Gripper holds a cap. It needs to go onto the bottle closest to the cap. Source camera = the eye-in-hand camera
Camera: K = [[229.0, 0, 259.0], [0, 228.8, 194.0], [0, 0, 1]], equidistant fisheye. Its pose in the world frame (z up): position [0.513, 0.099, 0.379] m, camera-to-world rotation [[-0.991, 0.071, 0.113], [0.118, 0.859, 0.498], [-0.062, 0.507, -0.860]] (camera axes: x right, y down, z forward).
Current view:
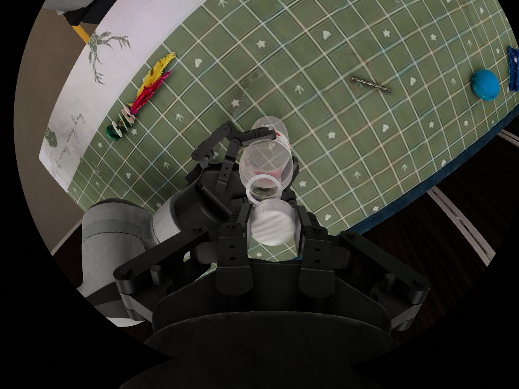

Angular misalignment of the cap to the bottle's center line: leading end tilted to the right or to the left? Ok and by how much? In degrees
Right, 0.3°

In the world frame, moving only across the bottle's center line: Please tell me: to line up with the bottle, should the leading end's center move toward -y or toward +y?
+y

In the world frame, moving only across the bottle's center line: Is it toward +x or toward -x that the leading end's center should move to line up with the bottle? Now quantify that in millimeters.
+x, 9.2 mm

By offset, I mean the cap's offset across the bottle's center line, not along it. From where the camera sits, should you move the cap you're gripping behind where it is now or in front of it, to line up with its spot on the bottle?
Behind

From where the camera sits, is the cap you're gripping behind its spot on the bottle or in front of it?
In front

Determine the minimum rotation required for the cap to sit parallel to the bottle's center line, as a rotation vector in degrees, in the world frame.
[-1, 0, 0]

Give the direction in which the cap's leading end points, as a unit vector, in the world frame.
[0.00, 0.02, -1.00]
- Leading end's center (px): (273, 216)
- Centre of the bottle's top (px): (263, 190)
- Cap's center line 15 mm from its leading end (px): (273, 229)
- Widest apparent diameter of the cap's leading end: 42 px
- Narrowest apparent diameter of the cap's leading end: 35 px
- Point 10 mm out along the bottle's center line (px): (263, 196)
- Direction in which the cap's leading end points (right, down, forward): [0.07, -0.49, 0.87]
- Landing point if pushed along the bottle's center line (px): (273, 188)
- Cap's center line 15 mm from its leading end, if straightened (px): (273, 229)
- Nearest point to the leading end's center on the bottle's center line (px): (261, 219)
